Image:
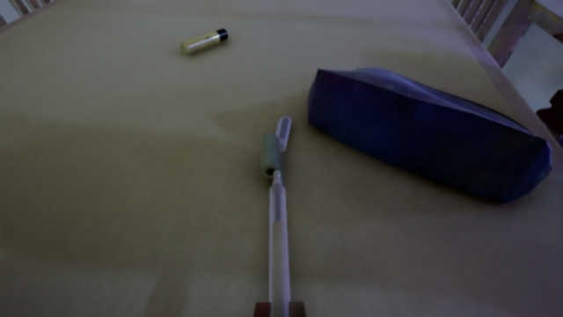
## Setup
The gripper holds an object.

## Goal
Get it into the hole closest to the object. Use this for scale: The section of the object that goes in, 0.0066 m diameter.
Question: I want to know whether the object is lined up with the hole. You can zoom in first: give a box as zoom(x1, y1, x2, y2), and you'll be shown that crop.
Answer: zoom(240, 120, 340, 220)
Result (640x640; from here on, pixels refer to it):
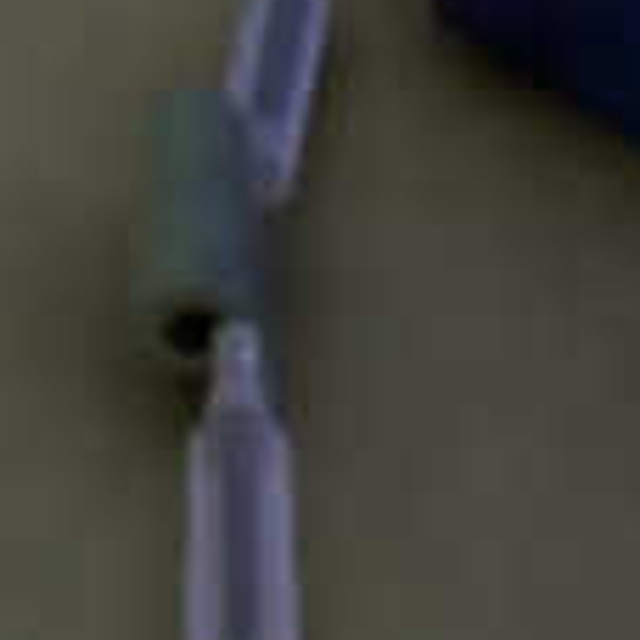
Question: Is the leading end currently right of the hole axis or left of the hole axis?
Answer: Right
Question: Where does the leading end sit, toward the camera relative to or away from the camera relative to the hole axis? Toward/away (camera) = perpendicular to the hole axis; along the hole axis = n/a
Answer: Toward
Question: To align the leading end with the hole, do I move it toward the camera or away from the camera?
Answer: Away
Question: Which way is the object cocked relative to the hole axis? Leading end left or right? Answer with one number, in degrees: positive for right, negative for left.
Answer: 0
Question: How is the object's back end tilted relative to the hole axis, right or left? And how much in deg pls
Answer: 0 degrees
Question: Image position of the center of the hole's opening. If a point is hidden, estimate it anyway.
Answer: [195, 331]
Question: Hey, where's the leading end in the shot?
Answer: [235, 338]
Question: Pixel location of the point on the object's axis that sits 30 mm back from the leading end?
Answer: [240, 549]
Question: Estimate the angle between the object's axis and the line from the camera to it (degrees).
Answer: 44 degrees
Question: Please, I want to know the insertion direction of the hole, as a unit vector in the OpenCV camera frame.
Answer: [-0.02, -0.70, 0.71]
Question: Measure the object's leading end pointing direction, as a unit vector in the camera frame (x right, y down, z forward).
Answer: [-0.03, -0.66, 0.75]
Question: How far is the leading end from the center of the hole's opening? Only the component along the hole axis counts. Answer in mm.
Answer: 11 mm
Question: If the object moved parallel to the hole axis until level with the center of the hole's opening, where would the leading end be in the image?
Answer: [234, 269]
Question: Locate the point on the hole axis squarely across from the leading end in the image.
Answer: [195, 401]
